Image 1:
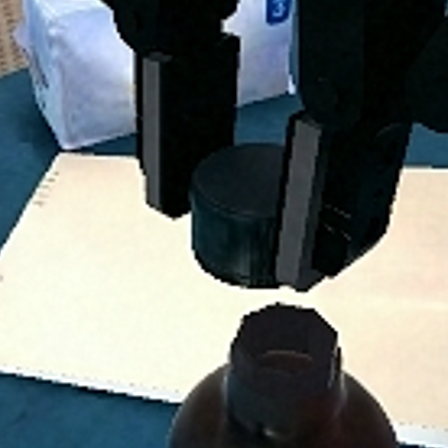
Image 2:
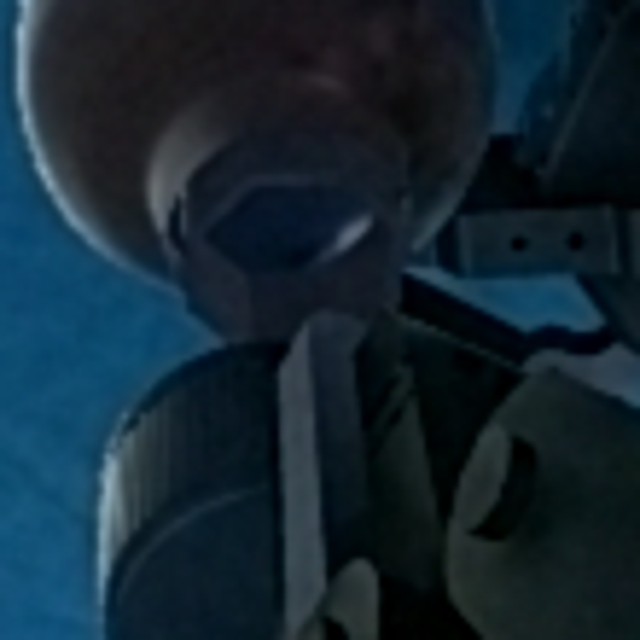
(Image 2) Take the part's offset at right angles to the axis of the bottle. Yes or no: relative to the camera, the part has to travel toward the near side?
Yes

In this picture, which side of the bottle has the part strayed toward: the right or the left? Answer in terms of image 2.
It has strayed toward the left.

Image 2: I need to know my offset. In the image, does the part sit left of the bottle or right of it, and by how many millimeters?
Left of it, 5.8 mm

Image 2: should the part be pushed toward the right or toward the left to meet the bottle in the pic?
toward the right
